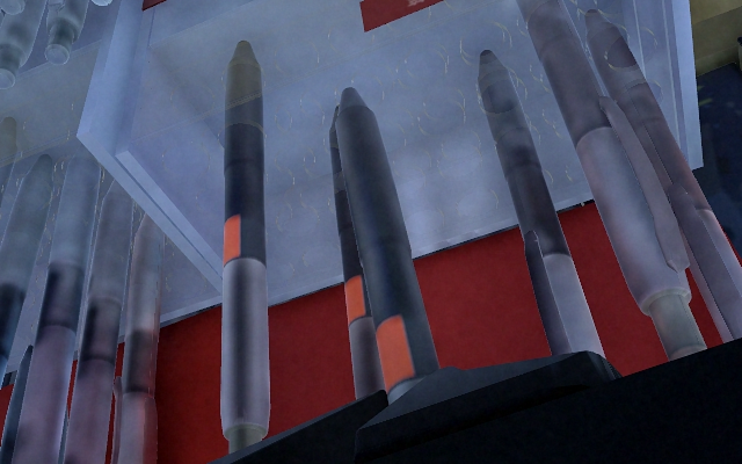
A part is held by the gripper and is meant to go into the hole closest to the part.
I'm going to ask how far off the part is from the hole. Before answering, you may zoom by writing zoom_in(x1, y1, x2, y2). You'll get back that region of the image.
zoom_in(240, 0, 410, 170)
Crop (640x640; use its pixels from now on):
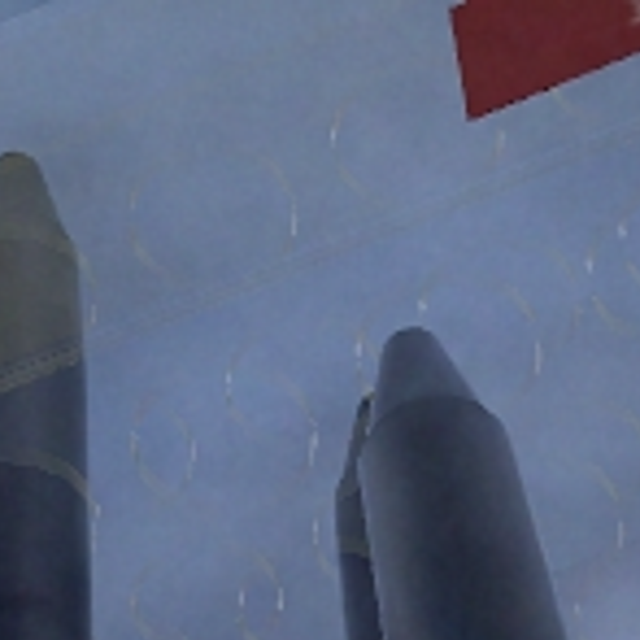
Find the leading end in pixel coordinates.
(409, 342)
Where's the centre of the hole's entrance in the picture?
(449, 360)
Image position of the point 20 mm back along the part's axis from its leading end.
(450, 526)
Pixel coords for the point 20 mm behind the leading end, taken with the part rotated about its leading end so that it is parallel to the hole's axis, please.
(432, 528)
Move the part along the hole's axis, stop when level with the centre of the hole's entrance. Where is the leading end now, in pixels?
(405, 310)
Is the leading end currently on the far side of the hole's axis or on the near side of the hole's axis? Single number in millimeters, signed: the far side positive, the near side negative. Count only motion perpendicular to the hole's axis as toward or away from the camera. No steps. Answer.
-5
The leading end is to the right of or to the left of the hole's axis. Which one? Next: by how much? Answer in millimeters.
Left, 3 mm
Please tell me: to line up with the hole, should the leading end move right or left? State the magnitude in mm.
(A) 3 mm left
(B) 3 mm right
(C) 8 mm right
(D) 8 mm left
B
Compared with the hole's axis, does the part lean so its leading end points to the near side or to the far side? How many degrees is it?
0.0 deg
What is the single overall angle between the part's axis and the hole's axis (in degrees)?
3.2 deg
